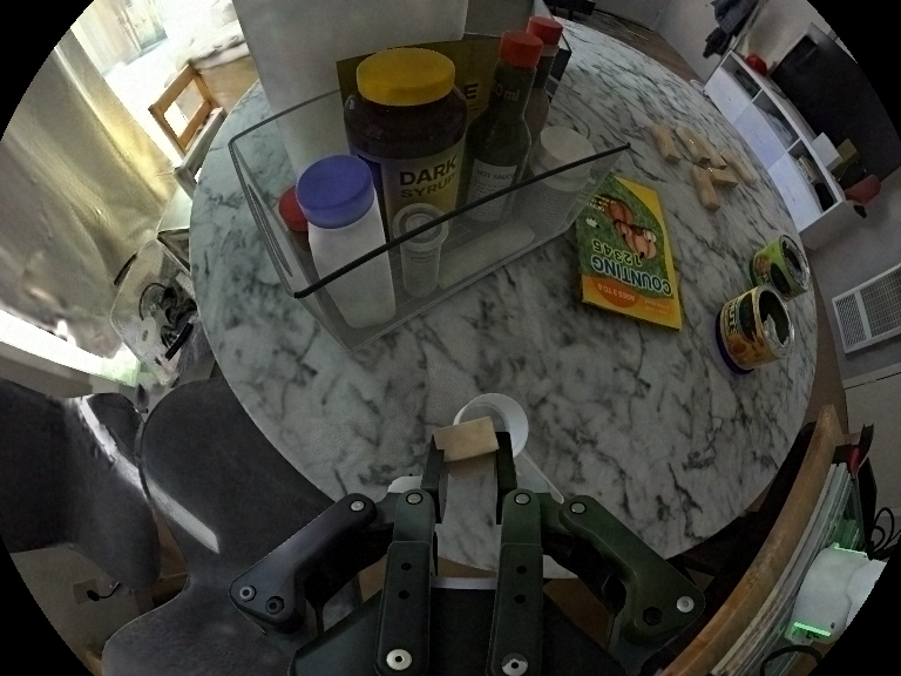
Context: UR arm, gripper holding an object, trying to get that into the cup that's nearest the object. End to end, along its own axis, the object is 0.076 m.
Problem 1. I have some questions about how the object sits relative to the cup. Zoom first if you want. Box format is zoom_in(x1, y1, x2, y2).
zoom_in(370, 350, 590, 570)
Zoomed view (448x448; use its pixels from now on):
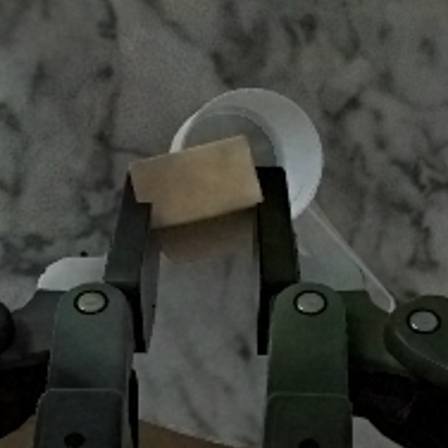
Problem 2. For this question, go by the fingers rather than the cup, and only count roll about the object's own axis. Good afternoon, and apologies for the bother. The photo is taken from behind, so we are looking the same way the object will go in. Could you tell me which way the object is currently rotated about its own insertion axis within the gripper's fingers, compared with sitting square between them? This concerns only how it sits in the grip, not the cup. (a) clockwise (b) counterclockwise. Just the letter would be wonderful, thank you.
b
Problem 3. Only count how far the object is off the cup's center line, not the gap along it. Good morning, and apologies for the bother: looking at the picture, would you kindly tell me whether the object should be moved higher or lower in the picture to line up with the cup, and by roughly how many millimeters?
Higher, by 22.2 mm
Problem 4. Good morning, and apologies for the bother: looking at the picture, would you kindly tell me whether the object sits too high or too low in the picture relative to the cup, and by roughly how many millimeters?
Too low, by 22.2 mm
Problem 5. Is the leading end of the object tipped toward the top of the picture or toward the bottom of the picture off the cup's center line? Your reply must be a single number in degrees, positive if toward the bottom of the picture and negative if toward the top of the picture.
13
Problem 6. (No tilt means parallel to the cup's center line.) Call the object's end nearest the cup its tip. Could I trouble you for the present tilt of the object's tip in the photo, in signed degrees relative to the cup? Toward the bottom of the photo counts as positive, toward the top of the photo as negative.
+13°
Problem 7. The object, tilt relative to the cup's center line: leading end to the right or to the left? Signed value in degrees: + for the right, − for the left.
10
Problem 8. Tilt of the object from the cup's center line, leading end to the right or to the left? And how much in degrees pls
right, 10 degrees
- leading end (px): (207, 233)
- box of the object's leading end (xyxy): [162, 199, 253, 266]
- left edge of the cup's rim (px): (182, 161)
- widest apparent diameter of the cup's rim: 139 px
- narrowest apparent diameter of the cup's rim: 136 px
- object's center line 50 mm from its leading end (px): (200, 205)
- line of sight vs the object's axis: 8 degrees
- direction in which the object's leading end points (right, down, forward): [0.09, 0.48, 0.87]
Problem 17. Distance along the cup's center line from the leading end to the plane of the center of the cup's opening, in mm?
Can't tell exactly when looking along the axis: roughly 0 to 12 mm. A side view would help.
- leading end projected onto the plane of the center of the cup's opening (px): (205, 231)
